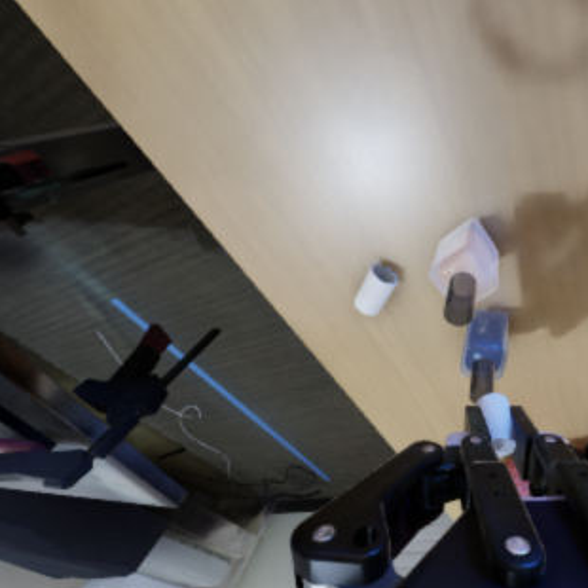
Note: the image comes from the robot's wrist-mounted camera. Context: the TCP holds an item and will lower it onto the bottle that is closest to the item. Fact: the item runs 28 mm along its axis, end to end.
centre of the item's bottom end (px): (492, 404)
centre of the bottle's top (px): (481, 397)
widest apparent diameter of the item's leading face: 32 px
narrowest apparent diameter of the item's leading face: 21 px
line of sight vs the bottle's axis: 48°
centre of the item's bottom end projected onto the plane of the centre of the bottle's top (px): (492, 400)
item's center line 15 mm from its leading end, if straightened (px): (492, 426)
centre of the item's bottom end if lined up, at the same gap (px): (481, 401)
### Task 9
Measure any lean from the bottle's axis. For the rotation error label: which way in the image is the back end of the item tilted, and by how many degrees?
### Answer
Right, 8°
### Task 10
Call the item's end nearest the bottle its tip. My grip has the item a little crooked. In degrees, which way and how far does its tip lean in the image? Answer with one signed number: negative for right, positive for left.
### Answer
8°
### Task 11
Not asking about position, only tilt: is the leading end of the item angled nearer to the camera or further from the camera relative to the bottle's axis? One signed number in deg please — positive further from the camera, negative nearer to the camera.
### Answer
0
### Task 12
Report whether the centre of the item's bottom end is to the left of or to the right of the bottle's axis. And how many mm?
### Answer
6.0 mm right
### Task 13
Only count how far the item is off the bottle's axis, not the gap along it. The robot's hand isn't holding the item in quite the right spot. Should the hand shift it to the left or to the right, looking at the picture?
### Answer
It should shift it to the left.
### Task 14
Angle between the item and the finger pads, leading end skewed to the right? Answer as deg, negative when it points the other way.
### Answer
0
